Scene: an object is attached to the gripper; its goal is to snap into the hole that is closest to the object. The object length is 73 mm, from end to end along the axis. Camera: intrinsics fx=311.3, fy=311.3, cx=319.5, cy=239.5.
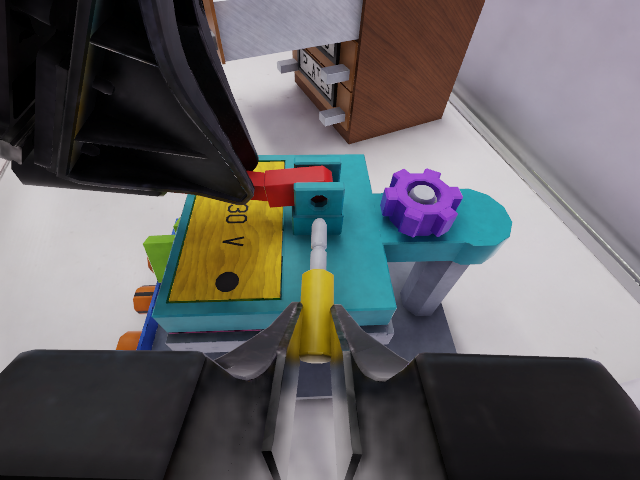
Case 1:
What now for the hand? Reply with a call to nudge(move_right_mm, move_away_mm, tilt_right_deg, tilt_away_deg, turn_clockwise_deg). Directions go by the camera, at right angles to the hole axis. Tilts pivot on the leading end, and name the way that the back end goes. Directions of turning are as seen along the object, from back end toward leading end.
nudge(0.2, -1.2, 3, -3, 0)
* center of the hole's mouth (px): (319, 203)
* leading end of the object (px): (319, 220)
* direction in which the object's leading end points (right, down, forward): [0.02, -0.83, 0.56]
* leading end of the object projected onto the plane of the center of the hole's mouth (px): (318, 204)
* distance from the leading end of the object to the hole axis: 1 mm
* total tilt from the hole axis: 4 deg
